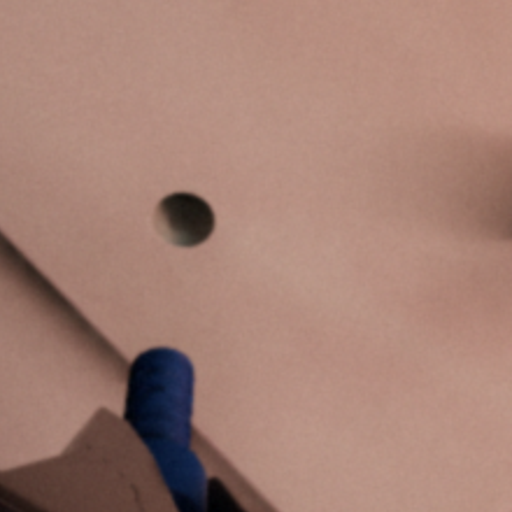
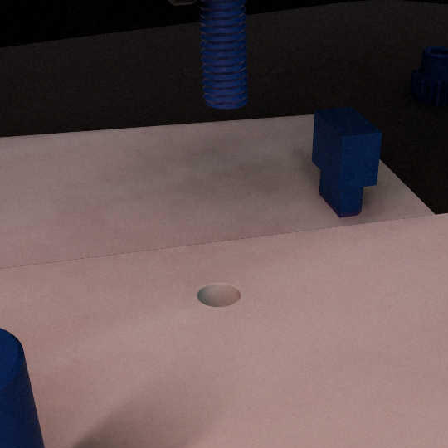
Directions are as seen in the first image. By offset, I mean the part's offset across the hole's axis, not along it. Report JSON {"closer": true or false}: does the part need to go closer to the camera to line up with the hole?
{"closer": false}

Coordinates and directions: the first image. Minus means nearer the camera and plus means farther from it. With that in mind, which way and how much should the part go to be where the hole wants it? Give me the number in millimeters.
+3 mm
